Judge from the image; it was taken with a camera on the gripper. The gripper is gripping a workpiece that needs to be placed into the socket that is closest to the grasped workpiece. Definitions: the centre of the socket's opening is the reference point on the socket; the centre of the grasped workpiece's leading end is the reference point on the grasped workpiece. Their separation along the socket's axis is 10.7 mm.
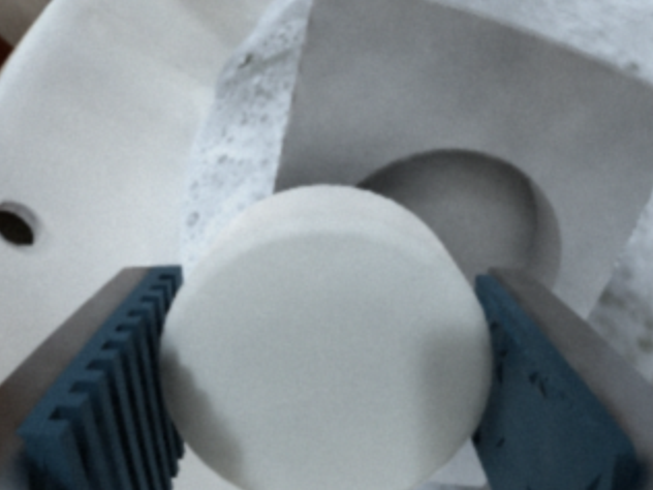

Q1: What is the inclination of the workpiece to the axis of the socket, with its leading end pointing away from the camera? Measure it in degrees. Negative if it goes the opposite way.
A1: 12
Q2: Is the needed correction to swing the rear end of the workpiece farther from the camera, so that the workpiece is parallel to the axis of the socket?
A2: Yes
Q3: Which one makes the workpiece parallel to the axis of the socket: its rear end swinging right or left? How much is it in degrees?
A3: 3° left
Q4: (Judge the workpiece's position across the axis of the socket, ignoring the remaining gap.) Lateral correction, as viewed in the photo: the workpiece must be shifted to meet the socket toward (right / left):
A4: Right
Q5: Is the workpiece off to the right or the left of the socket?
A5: It's off to the left.
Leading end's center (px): x=326, y=319
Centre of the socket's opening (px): x=444, y=268
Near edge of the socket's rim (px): x=429, y=149
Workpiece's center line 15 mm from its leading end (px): x=326, y=366
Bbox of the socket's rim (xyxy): [319, 148, 560, 363]
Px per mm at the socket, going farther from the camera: 5.1
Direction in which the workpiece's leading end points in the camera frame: [0.00, -0.43, 0.90]
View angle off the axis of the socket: 32°
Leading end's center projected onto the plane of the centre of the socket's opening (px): x=326, y=282
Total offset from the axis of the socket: 19.9 mm
